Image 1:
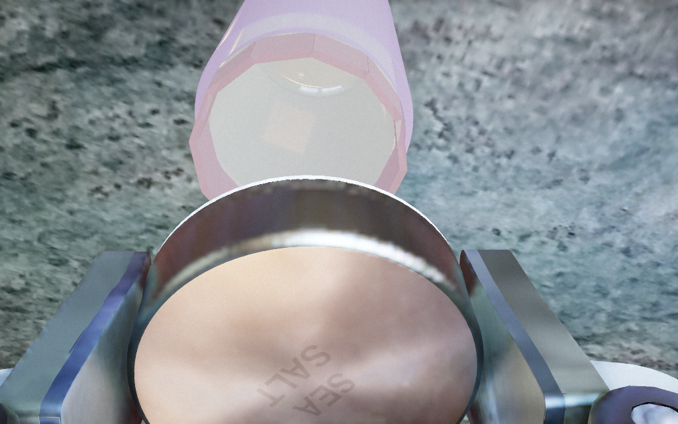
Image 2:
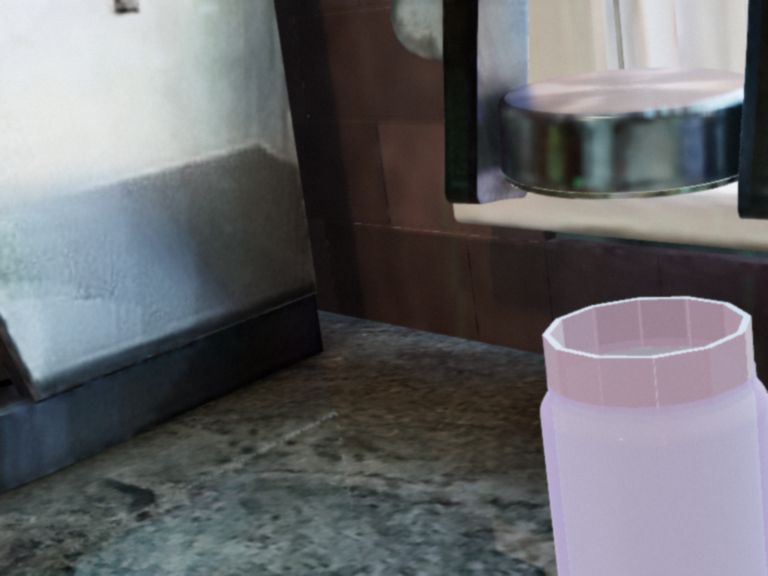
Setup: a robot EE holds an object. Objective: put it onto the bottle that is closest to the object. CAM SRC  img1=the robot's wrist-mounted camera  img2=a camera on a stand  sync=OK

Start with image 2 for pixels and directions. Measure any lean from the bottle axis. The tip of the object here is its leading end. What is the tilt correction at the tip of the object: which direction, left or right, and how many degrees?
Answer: Right, 3°
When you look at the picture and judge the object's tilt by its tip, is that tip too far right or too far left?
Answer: The tip is too far left.
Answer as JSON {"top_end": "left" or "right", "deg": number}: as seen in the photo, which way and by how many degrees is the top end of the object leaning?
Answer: {"top_end": "right", "deg": 3}
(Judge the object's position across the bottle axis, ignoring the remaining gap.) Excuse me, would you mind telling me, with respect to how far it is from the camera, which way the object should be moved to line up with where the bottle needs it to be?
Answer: Farther from the camera
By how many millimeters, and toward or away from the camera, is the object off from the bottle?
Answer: 9.6 mm toward the camera.
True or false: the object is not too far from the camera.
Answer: True
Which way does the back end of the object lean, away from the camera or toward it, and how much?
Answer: Toward the camera, 4 degrees.
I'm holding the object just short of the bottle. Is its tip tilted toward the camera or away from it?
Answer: Away from the camera.
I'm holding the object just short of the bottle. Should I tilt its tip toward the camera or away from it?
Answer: Toward the camera.
